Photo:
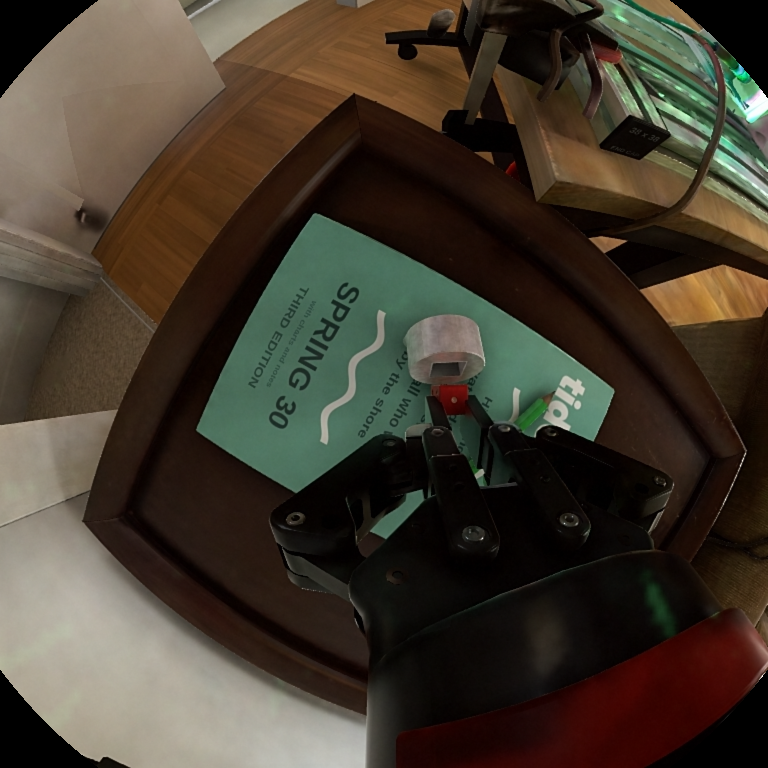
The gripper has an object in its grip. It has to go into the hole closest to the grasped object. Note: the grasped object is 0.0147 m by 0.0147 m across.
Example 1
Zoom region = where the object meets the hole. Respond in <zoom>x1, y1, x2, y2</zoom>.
<zoom>390, 330, 490, 430</zoom>
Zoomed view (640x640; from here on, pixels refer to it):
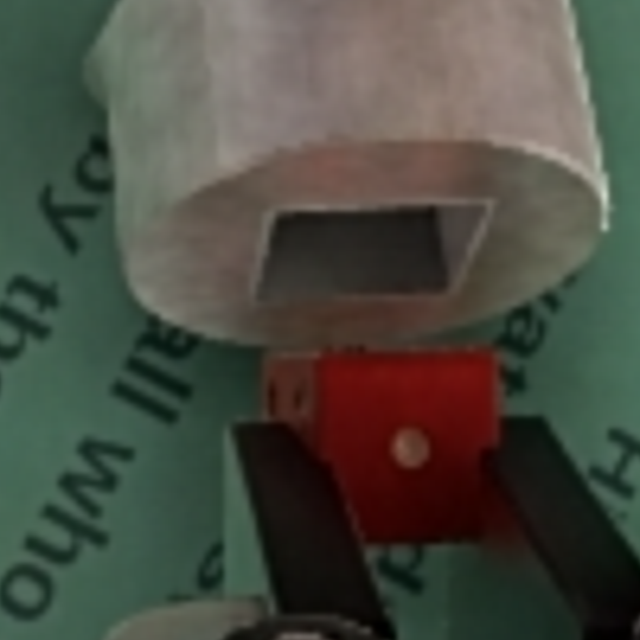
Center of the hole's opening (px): [367, 254]
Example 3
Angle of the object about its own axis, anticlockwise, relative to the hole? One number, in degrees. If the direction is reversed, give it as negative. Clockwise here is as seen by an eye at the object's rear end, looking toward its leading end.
-10
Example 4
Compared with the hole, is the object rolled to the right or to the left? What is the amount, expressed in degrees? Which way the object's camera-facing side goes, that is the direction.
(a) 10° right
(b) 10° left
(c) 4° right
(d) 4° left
a
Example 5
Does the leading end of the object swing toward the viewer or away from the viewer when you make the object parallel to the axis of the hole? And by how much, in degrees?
21° away
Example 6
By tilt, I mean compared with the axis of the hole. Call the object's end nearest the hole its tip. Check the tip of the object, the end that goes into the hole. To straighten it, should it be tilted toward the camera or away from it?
Away from it
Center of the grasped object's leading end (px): [376, 351]
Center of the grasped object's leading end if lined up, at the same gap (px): [374, 306]
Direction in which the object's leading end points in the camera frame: [-0.03, -1.00, 0.01]
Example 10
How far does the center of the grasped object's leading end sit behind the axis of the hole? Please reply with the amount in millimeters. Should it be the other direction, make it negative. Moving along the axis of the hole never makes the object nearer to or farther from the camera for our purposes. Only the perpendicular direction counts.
9.0
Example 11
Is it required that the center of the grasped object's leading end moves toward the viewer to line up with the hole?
Yes
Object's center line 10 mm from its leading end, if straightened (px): [391, 471]
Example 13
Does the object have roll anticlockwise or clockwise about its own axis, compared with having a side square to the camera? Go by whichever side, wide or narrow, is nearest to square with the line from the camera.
Clockwise
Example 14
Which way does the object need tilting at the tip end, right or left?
Left
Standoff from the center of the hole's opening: 4.3 mm
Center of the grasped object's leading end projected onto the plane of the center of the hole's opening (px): [369, 300]
